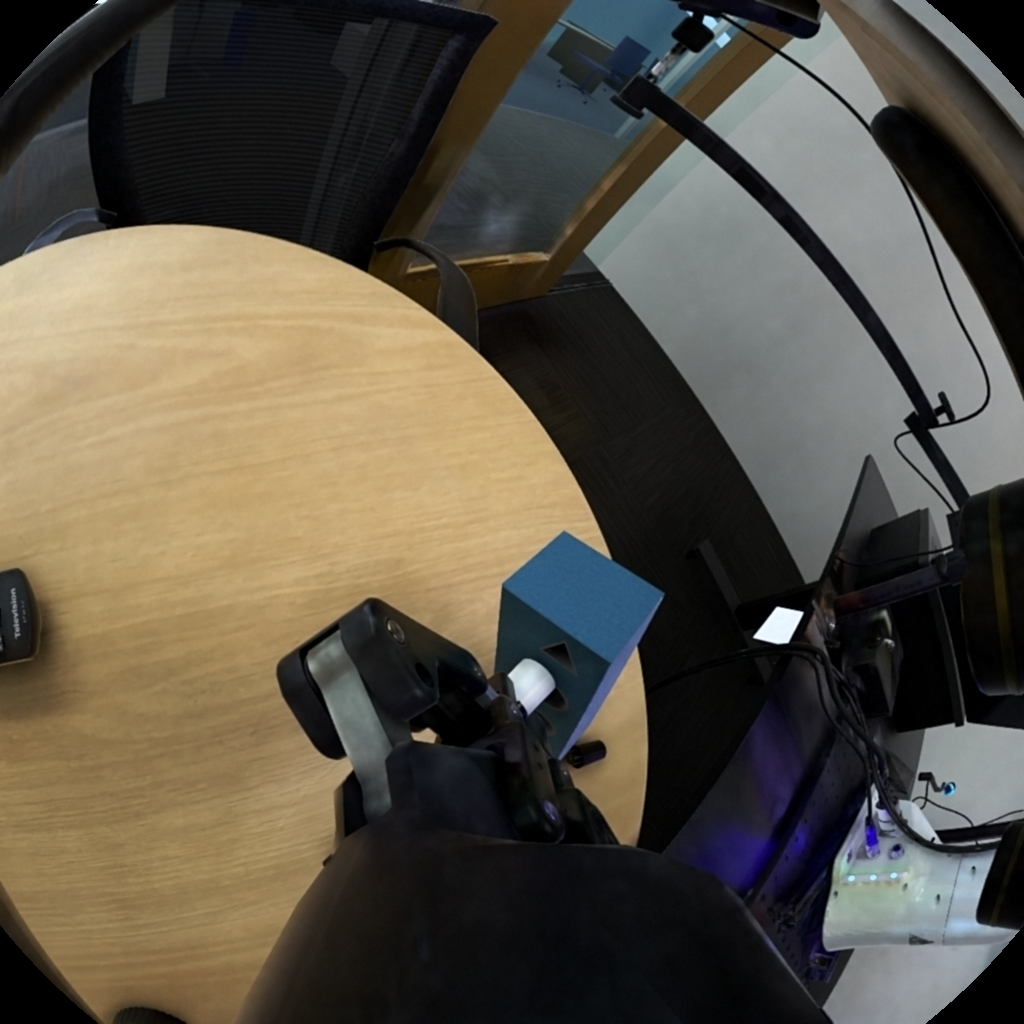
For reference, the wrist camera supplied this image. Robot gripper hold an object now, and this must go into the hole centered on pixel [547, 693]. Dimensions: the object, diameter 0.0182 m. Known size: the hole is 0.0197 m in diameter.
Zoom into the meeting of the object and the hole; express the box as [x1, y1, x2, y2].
[480, 610, 610, 740]
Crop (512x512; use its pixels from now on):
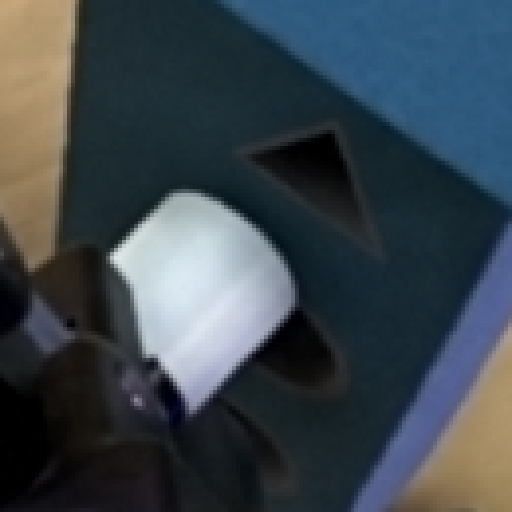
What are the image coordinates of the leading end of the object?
[231, 251]
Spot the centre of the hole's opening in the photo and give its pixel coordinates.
[267, 328]
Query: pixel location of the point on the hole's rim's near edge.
[293, 303]
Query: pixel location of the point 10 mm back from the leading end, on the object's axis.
[171, 313]
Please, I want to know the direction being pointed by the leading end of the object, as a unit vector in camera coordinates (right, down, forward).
[0.66, -0.49, 0.58]
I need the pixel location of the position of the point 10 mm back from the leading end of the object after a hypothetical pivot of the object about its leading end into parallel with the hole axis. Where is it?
[172, 313]
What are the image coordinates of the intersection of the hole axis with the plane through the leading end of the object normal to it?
[259, 337]
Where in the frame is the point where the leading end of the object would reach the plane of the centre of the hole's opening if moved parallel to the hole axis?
[240, 242]
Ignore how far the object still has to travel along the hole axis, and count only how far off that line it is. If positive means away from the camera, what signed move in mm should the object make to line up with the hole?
+12.4 mm
